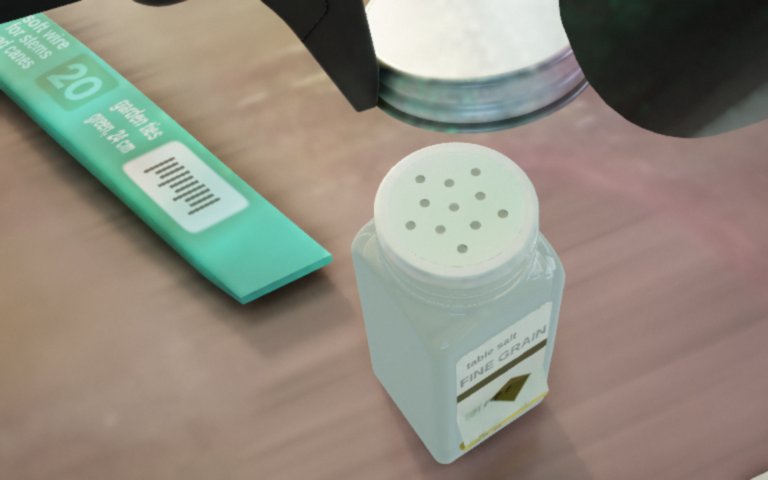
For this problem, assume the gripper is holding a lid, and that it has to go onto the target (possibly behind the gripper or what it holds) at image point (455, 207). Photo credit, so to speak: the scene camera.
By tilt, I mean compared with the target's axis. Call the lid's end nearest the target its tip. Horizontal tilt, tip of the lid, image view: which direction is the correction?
Left
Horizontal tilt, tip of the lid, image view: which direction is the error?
Right
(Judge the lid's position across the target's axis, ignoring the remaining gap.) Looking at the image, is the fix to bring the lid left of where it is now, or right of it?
The fix is to bring it left.
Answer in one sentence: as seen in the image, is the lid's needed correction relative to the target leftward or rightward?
Its needed correction is leftward.
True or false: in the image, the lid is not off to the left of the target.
True
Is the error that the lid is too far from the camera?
No
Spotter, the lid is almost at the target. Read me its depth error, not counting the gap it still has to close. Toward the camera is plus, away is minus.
+6.8 mm
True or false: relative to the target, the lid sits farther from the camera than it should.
False
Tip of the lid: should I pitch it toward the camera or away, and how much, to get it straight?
Away, 14°
